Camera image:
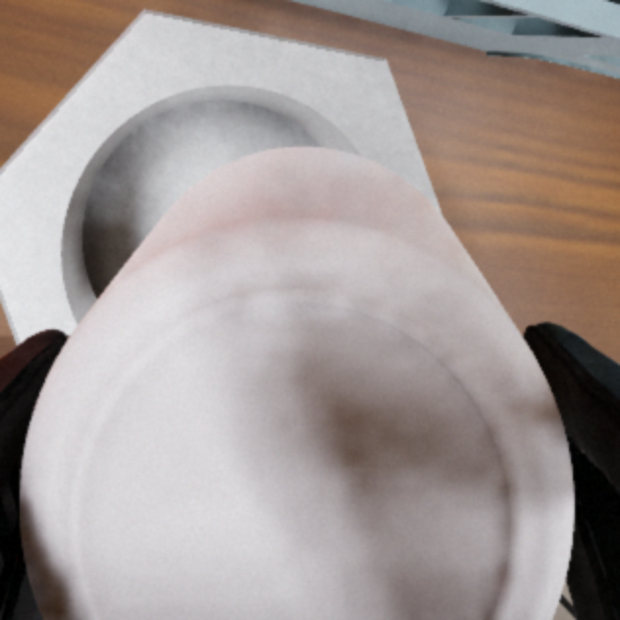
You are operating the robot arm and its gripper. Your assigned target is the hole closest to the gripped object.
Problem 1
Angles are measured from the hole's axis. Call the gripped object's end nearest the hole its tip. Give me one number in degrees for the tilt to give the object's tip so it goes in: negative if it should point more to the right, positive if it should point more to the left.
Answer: +11°

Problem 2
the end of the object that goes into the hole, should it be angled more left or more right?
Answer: left

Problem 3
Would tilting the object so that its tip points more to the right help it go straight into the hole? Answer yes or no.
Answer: no

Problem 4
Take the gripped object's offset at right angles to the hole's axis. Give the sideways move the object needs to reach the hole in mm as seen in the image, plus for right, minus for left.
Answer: -14 mm

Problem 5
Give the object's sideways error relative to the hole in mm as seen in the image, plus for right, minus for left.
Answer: +14 mm

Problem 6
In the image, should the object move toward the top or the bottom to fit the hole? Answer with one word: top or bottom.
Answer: top

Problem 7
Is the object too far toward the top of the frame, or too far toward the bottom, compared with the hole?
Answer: Too far toward the bottom
